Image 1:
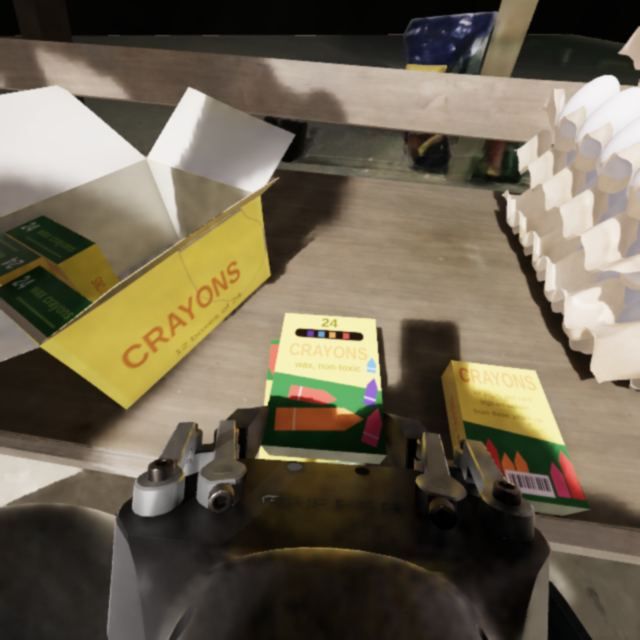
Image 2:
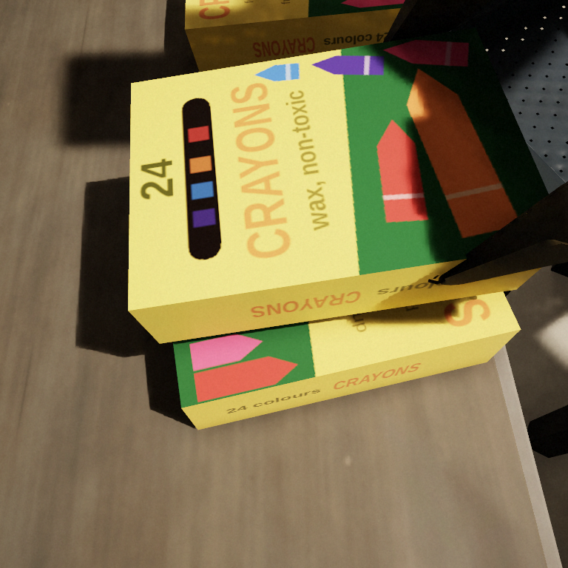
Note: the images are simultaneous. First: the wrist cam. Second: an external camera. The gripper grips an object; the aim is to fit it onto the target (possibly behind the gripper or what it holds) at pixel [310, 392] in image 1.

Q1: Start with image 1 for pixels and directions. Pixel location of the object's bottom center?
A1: (327, 388)
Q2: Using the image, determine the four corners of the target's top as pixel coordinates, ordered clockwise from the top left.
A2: (270, 339), (350, 339), (363, 461), (257, 463)
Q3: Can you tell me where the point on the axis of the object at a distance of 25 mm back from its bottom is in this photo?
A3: (329, 371)
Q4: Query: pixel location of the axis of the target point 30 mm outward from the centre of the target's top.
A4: (311, 373)
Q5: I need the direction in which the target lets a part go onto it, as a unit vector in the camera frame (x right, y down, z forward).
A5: [-0.04, 0.62, 0.78]
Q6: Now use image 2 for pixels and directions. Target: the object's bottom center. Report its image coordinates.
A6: (317, 209)
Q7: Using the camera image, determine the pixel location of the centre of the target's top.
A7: (322, 261)
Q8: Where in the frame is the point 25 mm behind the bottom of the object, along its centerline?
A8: (315, 153)
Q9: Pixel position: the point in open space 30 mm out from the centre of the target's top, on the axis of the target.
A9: (323, 203)
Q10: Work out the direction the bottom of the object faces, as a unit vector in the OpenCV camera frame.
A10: [0.08, 0.42, 0.90]
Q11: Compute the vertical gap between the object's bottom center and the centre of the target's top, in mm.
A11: 10.1 mm
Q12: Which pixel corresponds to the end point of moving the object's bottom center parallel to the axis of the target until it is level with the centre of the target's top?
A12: (317, 228)
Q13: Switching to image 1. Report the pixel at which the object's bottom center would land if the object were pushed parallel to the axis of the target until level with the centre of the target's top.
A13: (326, 394)
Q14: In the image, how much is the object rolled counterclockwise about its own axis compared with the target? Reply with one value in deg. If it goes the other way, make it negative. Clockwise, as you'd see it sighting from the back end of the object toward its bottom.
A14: -5
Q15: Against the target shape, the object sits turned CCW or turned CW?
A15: CW
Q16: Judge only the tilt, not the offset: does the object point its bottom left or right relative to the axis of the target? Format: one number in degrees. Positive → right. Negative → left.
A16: 1
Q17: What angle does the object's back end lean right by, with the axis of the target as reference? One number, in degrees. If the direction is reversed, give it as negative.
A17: -1
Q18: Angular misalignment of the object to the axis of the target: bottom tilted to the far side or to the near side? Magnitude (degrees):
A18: Near side, 1 deg
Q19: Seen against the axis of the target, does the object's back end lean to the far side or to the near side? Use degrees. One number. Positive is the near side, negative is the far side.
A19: -1
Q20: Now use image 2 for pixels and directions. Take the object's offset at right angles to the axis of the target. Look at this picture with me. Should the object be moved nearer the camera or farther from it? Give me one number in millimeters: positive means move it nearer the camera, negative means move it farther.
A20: +11.7 mm
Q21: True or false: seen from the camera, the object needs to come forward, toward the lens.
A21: True
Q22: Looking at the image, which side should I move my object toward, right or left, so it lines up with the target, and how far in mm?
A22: Right, 1.7 mm
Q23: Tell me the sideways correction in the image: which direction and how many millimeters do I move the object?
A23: Right, 1.7 mm
